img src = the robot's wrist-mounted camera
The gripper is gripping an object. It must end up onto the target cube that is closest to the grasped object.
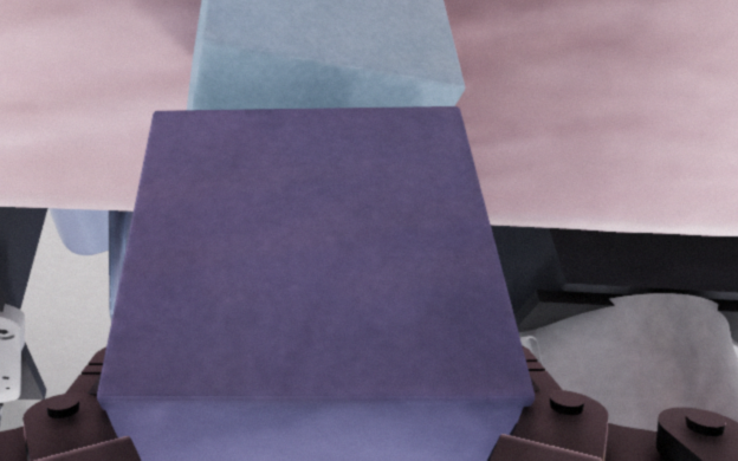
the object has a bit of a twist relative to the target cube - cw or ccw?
ccw
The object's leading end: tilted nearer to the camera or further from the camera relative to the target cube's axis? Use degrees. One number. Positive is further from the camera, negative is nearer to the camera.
5
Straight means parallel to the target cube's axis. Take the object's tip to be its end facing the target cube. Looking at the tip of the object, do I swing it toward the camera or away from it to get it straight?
Toward
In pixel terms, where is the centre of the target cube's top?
[306, 153]
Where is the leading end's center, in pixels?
[307, 206]
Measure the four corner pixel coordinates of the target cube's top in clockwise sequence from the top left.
[200, 41], [469, 88], [380, 231], [173, 206]
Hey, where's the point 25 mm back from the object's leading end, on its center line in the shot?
[308, 283]
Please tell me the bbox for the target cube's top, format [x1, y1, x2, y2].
[173, 41, 469, 231]
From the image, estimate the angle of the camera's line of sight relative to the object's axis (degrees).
49
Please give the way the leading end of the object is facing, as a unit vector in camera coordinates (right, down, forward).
[0.00, -0.73, 0.69]
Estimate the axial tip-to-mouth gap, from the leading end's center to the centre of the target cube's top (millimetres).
18.7
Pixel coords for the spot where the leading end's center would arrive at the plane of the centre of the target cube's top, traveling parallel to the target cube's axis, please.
[305, 153]
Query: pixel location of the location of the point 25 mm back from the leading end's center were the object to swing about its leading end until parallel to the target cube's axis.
[310, 288]
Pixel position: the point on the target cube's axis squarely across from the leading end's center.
[308, 206]
